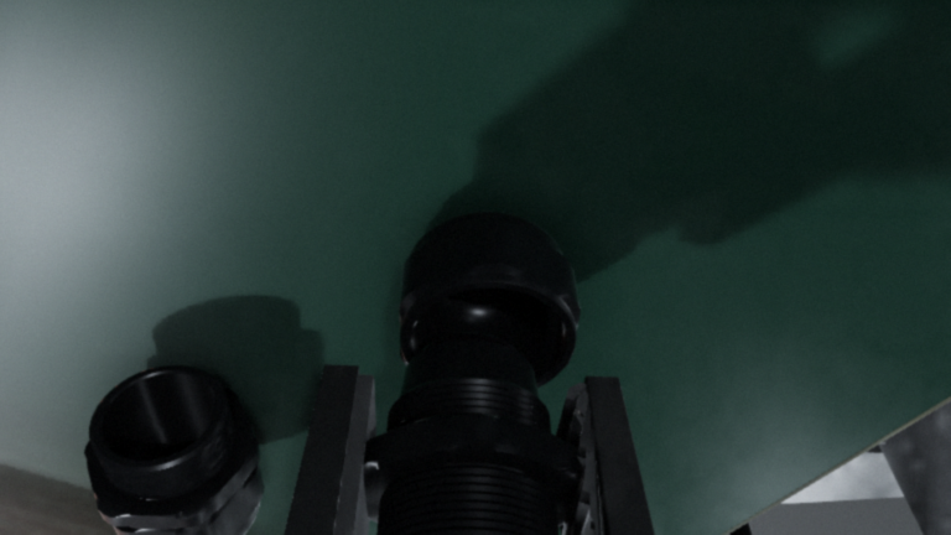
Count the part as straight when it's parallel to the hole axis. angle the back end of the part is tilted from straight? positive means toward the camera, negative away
-7°
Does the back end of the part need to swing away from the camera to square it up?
No
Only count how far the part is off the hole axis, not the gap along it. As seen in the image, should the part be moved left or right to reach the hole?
Right
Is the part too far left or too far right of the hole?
left
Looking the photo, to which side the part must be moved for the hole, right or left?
Right
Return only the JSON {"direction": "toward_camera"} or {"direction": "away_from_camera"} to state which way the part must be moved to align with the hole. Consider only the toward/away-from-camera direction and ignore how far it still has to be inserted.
{"direction": "toward_camera"}
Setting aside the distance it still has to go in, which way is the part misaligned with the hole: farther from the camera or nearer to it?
Farther
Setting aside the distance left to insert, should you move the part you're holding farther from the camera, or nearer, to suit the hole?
Nearer
